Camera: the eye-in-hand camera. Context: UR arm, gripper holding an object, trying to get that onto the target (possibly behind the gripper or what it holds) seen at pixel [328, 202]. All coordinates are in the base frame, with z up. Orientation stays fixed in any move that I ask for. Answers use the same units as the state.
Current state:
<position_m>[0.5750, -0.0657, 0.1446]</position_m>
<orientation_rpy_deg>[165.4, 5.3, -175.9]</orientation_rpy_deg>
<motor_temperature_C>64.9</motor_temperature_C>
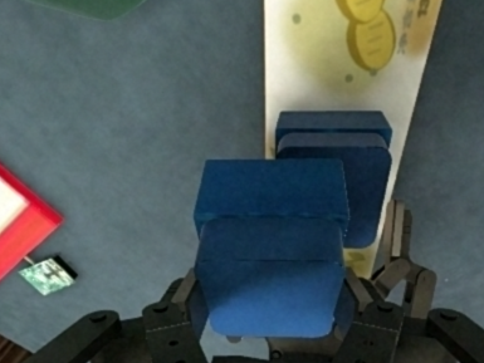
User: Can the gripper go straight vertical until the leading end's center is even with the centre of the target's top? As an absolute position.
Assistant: [0.5750, -0.0657, 0.1338]

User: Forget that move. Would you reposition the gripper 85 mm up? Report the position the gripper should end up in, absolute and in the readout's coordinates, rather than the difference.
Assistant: [0.5750, -0.0657, 0.2296]

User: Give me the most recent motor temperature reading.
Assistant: 64.9 C
